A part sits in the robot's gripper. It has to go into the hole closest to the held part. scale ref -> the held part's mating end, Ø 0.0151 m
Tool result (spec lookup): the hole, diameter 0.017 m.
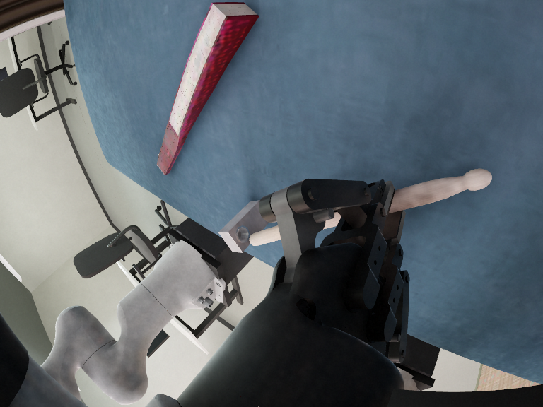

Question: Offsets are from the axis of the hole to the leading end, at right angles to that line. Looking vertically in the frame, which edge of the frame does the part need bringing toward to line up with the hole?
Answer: The top edge

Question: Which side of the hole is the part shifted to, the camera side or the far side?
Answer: The far side, 7 mm.

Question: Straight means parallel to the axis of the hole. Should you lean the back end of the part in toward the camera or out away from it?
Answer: away

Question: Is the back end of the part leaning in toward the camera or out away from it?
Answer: toward

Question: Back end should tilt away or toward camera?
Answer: away

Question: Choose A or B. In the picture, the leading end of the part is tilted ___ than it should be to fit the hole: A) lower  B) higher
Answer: A

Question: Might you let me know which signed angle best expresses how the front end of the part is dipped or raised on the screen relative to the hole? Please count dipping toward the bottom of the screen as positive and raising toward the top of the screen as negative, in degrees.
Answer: +8°
